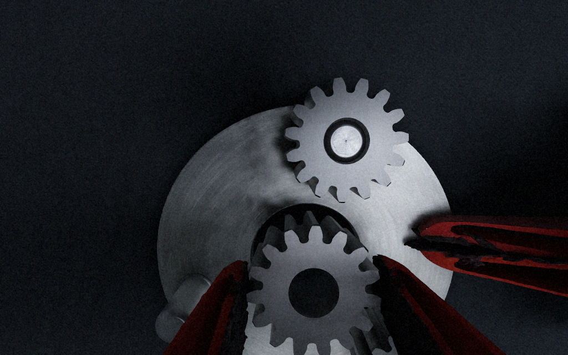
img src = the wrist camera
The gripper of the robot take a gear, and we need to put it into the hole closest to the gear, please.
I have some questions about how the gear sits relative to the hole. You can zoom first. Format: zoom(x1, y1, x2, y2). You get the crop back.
zoom(220, 140, 420, 340)
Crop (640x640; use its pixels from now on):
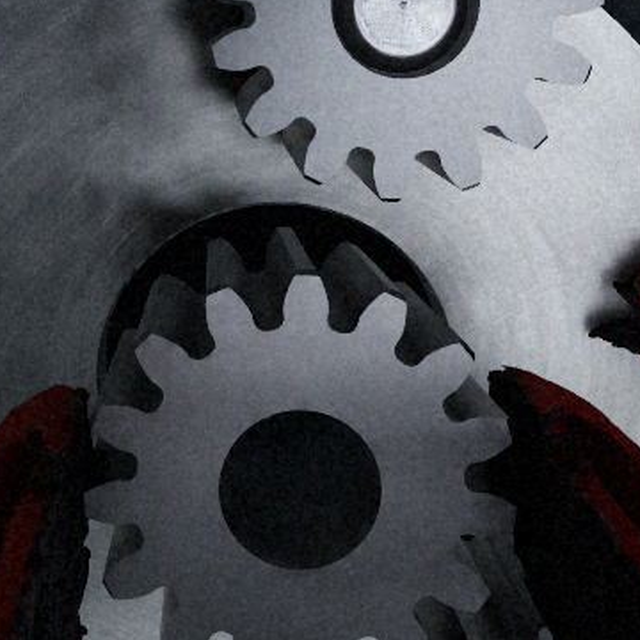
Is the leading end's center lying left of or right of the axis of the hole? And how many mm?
left, 0.1 mm
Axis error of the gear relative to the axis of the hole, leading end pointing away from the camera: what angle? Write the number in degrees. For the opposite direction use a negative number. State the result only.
+5.1
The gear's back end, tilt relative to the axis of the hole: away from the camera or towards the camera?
towards
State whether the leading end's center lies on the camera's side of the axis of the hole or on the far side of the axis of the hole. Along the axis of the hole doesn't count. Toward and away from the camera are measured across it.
camera's side
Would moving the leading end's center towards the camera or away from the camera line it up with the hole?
away
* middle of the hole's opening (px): (275, 377)
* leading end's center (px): (278, 392)
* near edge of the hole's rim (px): (242, 207)
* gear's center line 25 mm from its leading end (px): (299, 487)
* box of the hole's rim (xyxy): [99, 205, 452, 540]
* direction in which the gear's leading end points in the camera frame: [0.01, -0.03, 1.00]
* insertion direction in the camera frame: [0.00, -0.12, 0.99]
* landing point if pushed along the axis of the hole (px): (270, 350)
